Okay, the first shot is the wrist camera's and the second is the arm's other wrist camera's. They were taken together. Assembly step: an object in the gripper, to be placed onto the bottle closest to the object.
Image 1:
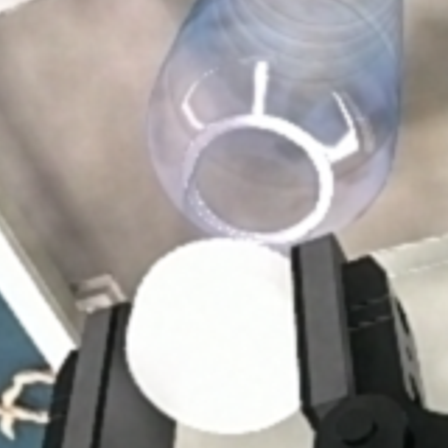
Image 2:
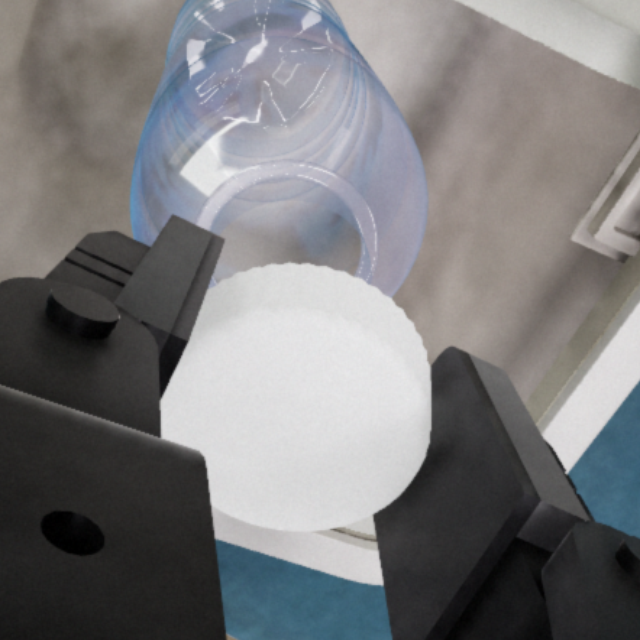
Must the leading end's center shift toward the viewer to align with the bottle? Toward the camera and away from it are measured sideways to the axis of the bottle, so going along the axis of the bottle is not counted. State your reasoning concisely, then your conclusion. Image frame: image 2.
Image 2: leading end at (298, 378), bottle at (285, 253)
Image 1: leading end at (228, 321), bottle at (256, 183)
Let g be the gap along the axis, d the offset away from image 2's camera, and s the offset to the right in image 2
s ≈ -0.5 mm
In image 2 it looks 15.2 mm out along the axis: 0.41 g + 0.91 d = 15.2
In image 1 it looks 23.1 mm out along the axis: 0.56 g - 0.29 d + 0.78 s = 23.1
Solving: g = 41.0 mm, d = -1.8 mm
Answer: No
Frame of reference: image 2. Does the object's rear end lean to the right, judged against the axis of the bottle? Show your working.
Leading end at (298, 378)
10 mm back along its center line: (289, 428)
If it were straight, that would be at (304, 426)
The difference has a component of 14.7 px to the left
At about 8.99 px/mm, that's 14.7 / 8.99 = 1.6 mm
Its rear end leans asin(1.6 / 10) = 9° that way, so its leading end points to the right
Answer: No
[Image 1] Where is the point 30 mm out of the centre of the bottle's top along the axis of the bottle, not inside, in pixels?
(229, 277)
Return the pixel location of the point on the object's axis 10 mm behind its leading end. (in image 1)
(222, 355)
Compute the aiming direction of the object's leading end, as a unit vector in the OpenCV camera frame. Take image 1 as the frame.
[0.05, -0.45, 0.89]
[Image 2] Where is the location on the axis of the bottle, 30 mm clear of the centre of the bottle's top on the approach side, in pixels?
(297, 345)
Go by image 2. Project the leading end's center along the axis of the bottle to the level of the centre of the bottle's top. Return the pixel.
(280, 243)
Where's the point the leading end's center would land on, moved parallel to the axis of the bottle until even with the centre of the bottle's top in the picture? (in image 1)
(265, 187)
